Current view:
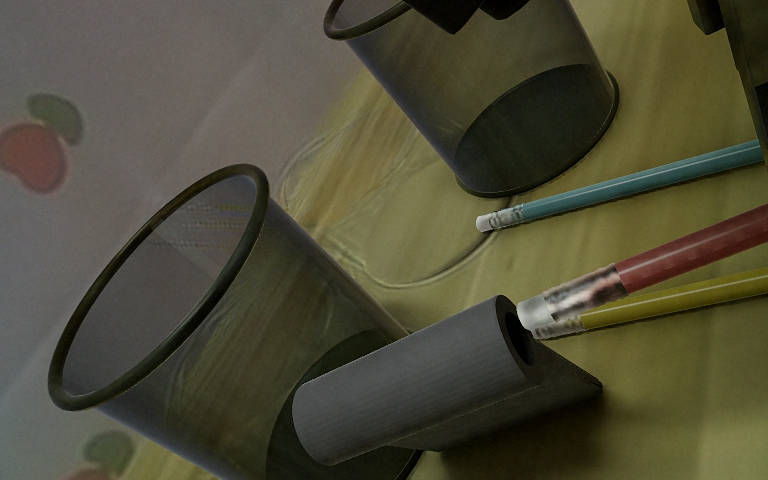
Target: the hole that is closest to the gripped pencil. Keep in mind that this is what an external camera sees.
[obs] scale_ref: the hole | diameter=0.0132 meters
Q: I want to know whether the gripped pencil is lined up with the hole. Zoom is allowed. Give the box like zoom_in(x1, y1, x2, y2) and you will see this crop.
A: zoom_in(450, 200, 700, 450)
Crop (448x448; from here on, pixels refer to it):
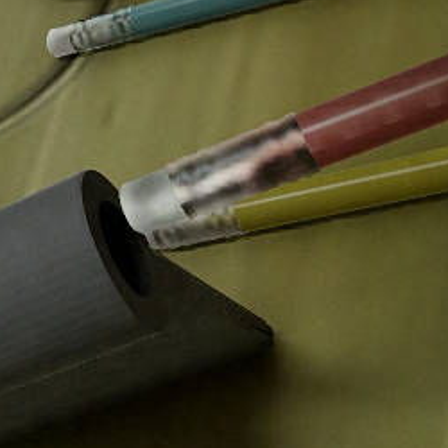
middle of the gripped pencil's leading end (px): (128, 211)
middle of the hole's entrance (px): (125, 248)
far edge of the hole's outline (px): (138, 242)
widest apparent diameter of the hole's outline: 108 px
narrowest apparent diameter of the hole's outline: 31 px
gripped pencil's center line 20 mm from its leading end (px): (284, 151)
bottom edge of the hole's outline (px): (148, 298)
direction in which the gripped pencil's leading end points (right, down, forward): [-0.84, 0.40, 0.36]
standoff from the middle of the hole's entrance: 2.7 mm
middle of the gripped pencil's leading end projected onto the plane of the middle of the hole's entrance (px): (109, 219)
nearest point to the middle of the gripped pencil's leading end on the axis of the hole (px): (144, 240)

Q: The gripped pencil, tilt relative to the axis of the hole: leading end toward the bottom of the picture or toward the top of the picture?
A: up

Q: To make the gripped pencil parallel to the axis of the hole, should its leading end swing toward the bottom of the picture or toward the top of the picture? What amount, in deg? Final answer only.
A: 2 deg down

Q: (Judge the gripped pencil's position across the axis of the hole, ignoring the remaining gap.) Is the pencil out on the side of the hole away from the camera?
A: No

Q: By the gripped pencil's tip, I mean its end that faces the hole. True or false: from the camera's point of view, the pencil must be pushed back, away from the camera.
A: True
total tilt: 4 deg
